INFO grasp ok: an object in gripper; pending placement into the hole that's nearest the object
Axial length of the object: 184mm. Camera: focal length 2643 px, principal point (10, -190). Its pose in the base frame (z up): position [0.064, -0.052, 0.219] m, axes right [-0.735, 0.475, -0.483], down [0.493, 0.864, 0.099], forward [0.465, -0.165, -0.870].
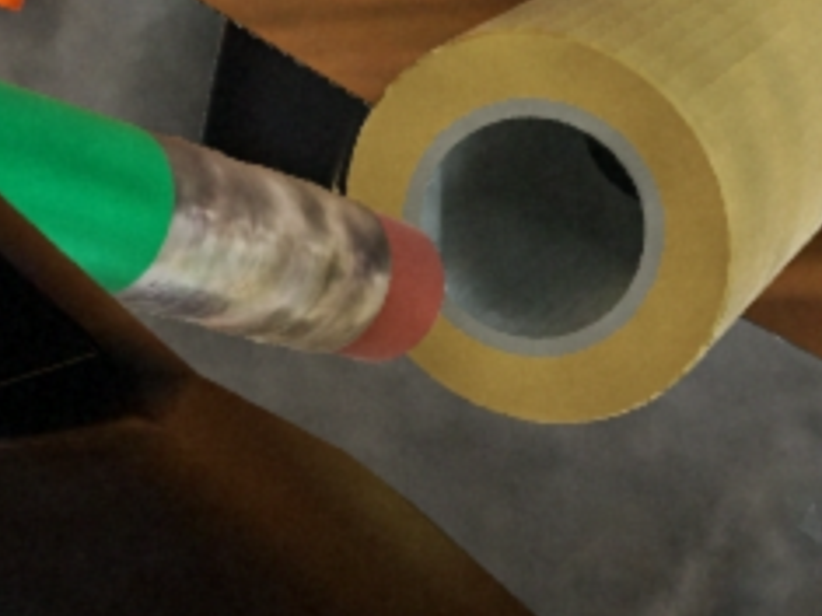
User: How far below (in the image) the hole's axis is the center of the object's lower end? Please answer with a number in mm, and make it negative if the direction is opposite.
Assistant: -1.5
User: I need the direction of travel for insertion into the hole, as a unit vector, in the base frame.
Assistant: [0.00, 0.00, -1.00]
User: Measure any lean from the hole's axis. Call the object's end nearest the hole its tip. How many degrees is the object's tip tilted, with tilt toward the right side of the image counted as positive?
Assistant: 17°
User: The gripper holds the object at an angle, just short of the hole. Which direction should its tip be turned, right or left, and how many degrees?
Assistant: Left, 17 degrees
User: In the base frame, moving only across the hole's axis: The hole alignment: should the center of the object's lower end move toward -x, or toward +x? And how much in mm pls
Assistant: -x, 0.1 mm
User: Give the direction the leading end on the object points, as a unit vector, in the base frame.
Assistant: [-0.05, 0.46, -0.89]
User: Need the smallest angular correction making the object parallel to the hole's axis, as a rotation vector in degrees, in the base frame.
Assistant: [-27, -3, 0]
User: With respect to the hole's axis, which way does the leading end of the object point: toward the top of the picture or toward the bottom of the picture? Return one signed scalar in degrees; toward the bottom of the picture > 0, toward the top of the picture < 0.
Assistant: 21
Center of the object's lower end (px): (391, 293)
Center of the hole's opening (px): (531, 228)
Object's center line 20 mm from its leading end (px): (171, 232)
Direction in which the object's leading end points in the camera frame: [0.68, 0.28, 0.67]
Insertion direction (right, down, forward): [0.48, -0.10, 0.87]
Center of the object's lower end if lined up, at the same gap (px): (408, 321)
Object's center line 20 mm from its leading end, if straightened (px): (252, 393)
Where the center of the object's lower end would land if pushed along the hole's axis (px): (515, 203)
